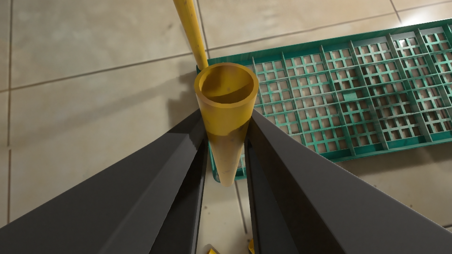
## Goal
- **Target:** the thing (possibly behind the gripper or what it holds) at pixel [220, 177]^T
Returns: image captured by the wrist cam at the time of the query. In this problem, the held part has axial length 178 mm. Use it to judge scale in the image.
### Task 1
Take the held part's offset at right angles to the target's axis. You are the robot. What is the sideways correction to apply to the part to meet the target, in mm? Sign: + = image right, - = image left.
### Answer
-10.3 mm

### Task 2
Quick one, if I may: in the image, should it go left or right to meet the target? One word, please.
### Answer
left

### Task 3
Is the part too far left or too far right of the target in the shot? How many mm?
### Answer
Right, 10.3 mm

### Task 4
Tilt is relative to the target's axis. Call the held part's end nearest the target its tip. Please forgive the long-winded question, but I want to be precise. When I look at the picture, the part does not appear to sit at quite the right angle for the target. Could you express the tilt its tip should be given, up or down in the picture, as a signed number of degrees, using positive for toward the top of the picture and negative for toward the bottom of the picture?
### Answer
+22°

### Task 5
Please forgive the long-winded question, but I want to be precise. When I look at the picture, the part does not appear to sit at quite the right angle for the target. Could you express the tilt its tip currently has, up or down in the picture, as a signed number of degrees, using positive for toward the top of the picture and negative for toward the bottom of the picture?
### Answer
-22°

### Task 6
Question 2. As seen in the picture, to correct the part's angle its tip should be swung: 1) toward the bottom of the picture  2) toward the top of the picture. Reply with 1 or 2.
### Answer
2
